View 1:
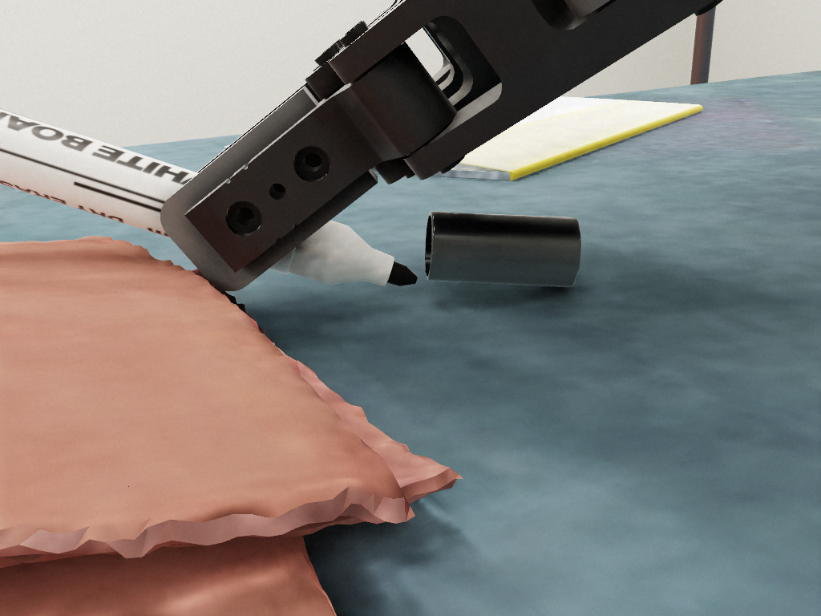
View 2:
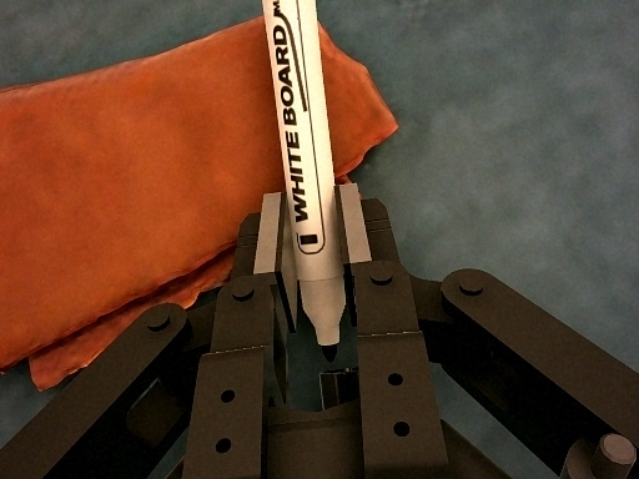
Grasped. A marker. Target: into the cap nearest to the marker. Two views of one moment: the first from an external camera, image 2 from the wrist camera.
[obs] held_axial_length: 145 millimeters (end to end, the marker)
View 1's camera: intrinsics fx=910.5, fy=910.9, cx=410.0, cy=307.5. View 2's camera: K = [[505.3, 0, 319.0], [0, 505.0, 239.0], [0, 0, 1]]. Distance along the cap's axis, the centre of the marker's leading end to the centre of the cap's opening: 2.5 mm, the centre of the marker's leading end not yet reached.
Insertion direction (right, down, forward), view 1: [1.00, 0.04, 0.08]
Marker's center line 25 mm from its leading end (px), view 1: [302, 243]
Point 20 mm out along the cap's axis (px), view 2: [335, 300]
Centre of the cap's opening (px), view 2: [344, 370]
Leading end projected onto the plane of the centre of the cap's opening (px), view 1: [428, 280]
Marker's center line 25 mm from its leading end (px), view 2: [321, 279]
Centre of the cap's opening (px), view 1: [428, 245]

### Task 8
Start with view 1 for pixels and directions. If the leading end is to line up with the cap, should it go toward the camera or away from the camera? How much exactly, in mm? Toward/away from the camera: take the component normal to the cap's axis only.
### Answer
2.2 mm away

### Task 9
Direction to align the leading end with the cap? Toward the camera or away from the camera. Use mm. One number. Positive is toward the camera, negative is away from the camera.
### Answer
-2.2
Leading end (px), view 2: [330, 361]
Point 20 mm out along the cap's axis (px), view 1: [334, 241]
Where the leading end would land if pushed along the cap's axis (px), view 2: [332, 369]

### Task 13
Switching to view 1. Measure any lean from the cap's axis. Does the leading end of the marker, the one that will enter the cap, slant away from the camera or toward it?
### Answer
away

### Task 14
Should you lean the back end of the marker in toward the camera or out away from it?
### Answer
away
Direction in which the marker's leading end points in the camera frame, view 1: [0.94, 0.30, 0.14]
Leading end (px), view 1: [416, 280]
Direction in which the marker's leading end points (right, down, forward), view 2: [0.12, 0.99, 0.09]

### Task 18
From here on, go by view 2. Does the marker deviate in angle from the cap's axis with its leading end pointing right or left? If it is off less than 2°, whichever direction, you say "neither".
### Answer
neither

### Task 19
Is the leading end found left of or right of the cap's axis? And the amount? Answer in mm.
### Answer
3.6 mm left

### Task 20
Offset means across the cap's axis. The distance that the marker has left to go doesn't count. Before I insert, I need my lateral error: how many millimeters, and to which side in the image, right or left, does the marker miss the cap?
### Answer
3.6 mm, left
